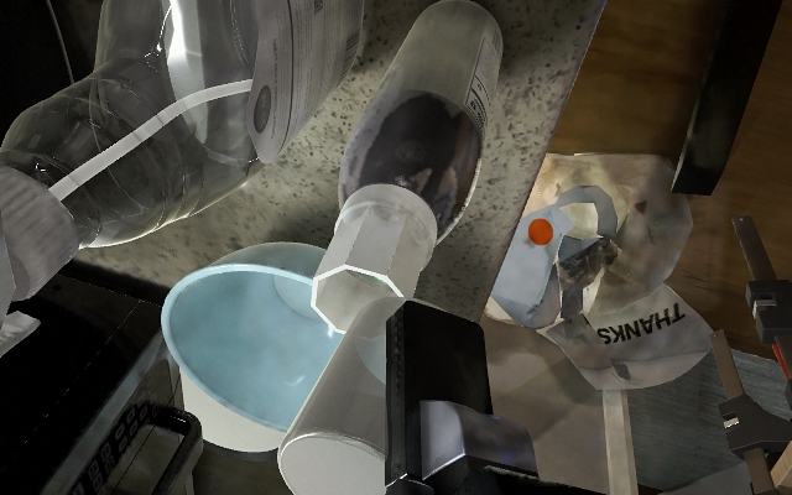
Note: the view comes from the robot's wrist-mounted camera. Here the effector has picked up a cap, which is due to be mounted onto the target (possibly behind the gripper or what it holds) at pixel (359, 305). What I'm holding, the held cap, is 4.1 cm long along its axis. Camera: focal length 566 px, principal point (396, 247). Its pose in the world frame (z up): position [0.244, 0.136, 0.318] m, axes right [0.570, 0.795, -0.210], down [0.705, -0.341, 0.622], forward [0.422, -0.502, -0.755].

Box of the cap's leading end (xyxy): [350, 296, 483, 403]
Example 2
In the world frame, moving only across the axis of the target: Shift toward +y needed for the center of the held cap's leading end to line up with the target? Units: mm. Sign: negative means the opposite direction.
-16.1
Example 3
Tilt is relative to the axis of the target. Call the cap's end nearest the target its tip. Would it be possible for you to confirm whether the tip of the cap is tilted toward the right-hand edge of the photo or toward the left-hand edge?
It is tilted toward the right-hand edge.
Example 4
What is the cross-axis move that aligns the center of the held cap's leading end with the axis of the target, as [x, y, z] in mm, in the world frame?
[-9.5, -16.1, 0.0]
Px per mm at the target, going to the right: 3.5
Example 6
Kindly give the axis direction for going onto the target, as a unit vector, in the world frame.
[0.00, 0.00, -1.00]
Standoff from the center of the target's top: 15.1 mm
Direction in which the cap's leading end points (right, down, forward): [0.34, -0.53, 0.78]
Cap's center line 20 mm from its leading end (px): (386, 412)
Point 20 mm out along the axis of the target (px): (339, 360)
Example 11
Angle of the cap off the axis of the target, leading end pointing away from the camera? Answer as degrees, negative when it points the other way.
3
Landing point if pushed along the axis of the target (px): (425, 311)
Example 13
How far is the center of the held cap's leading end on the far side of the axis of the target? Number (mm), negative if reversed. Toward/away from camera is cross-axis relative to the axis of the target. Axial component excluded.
-5.5
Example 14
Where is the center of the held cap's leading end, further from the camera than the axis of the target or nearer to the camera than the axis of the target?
Nearer
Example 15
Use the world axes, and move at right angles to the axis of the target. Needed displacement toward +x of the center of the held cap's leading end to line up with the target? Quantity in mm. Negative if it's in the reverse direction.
-9.5
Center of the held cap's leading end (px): (415, 353)
